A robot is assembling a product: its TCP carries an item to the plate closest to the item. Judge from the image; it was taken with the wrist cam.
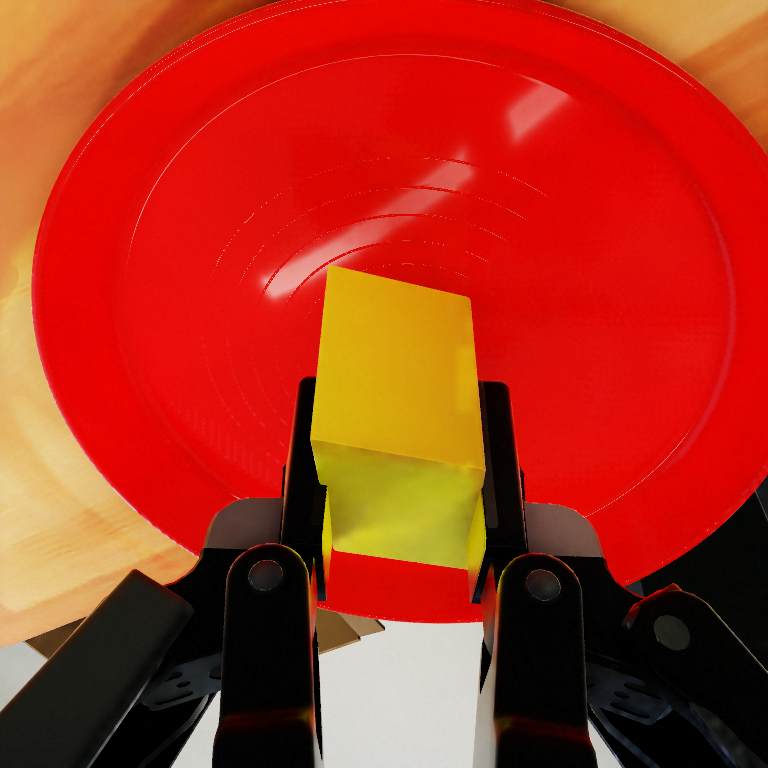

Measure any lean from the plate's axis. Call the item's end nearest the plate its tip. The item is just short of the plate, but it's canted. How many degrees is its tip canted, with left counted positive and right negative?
+5°
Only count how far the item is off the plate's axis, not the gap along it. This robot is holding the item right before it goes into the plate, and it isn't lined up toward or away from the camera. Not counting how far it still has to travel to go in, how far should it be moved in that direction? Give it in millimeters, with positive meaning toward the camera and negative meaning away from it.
-25.3 mm
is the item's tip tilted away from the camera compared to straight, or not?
no
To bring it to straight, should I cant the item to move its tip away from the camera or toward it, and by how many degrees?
Tip away from the camera, 12°
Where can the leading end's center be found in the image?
[402, 347]
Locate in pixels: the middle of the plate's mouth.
[406, 411]
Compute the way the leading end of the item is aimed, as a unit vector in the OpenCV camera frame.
[0.02, -0.78, 0.63]
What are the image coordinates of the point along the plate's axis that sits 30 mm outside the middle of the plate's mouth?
[396, 504]
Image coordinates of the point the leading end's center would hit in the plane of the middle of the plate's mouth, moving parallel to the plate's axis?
[405, 324]
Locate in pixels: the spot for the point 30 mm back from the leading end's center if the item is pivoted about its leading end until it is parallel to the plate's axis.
[389, 445]
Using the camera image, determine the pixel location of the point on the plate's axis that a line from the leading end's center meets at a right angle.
[403, 436]
